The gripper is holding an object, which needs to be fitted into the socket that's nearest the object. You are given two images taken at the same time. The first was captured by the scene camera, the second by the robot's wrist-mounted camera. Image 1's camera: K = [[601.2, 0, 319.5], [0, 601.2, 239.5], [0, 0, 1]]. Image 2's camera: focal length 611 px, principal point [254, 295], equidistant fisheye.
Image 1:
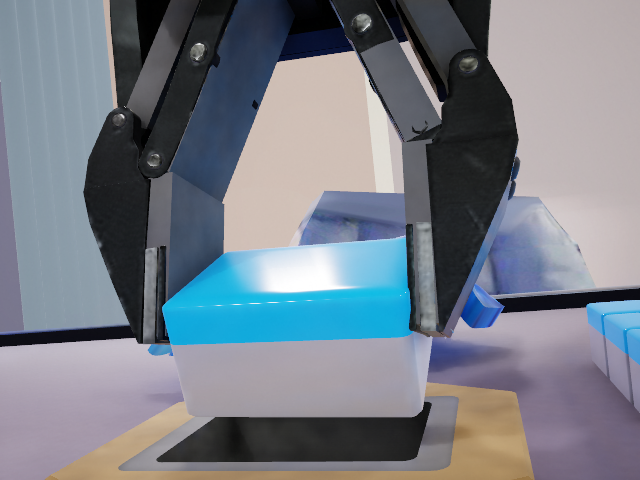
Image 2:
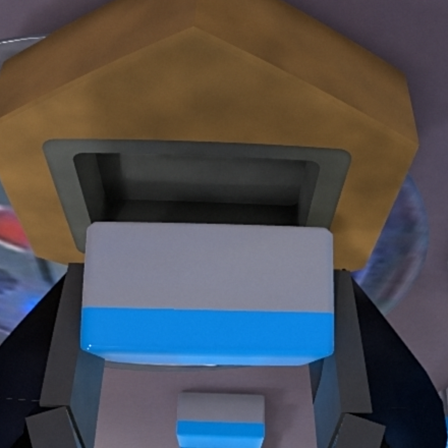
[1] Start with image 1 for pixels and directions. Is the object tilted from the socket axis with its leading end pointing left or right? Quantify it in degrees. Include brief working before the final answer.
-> Leading end at [317, 375]
20 mm back along its center line: [304, 295]
If it were straight, that would be at [309, 289]
The difference has a component of 6.0 px left
At about 4.38 px/mm, that's 6.0 / 4.38 = 1.4 mm
Its rear end leans asin(1.4 / 20) = 4° that way, so its leading end points right
Answer: right, 4°
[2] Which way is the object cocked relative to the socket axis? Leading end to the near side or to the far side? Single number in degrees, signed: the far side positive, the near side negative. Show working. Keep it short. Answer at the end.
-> If it were straight, the object would be seen about 78° from end-on
It's seen about 62° from end-on
Its rear end leans 78 - 62 = 16° to the near side, so its leading end points to the far side
Answer: +16
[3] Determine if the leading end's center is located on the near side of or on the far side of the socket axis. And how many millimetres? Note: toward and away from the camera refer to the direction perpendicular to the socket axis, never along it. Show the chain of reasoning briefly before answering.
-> Image 1: leading end at [317, 375], socket at [304, 429]
Image 2: leading end at [209, 244], socket at [196, 207]
Let g be the gap along the axis, d the offset away from image 1's camera, and s the offset to the right in image 1
s ≈ 4.3 mm
In image 1 it looks 11.6 mm out along the axis: 0.96 g + 0.29 d = 11.6
In image 2 it looks 8.3 mm out along the axis: 0.82 g - 0.53 d - 0.2 s = 8.3
Solving: g = 11.8 mm, d = 1.0 mm
Answer: far side, 1.0 mm
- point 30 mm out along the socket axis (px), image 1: [291, 299]
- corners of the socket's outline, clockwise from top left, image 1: [150, 462], [229, 407], [432, 401], [415, 461]
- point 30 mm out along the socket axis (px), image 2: [188, 319]
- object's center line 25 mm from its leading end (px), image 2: [207, 352]
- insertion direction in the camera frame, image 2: [0.01, -0.89, 0.45]
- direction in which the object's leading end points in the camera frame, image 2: [0.01, -0.99, 0.17]
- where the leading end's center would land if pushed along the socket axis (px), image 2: [212, 202]
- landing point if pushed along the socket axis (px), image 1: [323, 425]
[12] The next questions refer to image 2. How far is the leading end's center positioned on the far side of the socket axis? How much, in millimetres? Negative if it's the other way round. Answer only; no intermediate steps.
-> -2.5
